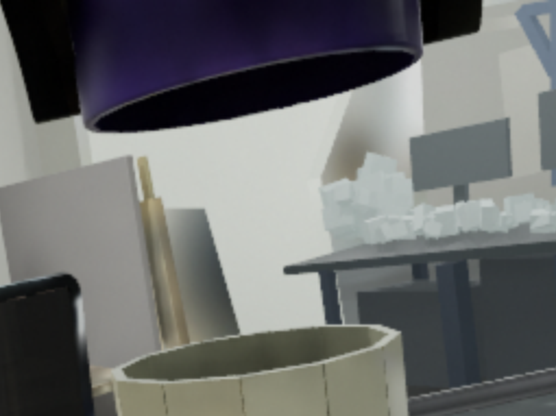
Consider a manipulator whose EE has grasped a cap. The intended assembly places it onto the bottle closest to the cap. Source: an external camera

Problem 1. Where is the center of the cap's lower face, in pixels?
(252, 95)
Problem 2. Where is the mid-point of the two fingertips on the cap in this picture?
(241, 37)
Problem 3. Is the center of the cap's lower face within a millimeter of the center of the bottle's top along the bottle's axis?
no
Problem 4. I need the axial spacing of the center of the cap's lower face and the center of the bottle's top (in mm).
30.4
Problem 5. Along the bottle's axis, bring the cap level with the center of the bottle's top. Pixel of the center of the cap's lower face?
(280, 346)
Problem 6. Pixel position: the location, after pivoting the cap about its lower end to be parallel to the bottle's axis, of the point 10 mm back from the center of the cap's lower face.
(242, 6)
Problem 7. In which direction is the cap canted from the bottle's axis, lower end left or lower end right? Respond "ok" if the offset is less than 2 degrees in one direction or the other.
ok
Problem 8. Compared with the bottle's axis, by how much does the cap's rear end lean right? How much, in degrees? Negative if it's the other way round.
-1.5
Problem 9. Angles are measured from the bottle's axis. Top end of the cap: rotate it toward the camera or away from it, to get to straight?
Toward
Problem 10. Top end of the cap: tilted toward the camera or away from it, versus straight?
Away
